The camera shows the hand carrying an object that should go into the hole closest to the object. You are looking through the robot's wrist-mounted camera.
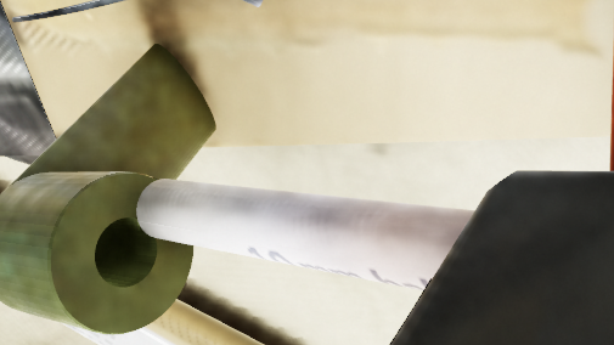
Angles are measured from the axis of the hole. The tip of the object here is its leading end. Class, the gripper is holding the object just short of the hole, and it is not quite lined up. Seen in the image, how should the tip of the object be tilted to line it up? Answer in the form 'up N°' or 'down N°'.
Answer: down 3°
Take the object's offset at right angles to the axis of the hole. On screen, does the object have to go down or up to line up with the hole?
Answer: Down
